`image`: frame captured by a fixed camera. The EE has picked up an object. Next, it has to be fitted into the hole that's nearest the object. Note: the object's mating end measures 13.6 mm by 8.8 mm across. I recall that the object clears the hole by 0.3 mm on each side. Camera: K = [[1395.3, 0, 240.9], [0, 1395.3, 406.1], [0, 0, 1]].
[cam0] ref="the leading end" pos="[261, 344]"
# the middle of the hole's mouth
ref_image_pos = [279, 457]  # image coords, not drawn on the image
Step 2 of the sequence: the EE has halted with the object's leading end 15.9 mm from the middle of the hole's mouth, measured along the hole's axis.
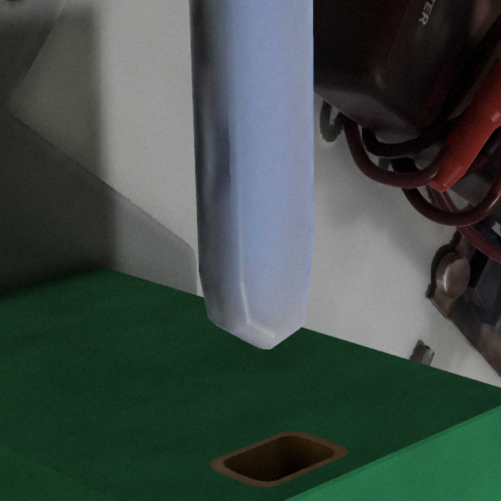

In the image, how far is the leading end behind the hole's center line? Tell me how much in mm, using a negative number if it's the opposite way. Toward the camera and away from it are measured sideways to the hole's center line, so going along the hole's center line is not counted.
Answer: -1
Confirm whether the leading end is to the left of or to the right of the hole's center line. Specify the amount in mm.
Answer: left, 2 mm
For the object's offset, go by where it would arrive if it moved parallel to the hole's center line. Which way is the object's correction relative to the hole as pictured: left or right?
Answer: Right
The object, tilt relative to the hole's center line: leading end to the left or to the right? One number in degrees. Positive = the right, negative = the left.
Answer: 1
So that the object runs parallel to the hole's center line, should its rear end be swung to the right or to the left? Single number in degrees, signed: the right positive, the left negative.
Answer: 1
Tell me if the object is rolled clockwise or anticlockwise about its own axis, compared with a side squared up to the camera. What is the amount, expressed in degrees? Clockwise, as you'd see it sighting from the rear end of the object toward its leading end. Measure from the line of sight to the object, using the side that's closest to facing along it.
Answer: anticlockwise, 32°
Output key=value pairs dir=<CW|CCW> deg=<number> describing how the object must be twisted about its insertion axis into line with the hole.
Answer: dir=CCW deg=12
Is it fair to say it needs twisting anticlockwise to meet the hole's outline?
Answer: Yes
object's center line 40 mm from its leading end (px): [253, 16]
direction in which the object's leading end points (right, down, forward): [0.03, 0.93, 0.36]
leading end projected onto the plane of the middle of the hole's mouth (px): [262, 459]
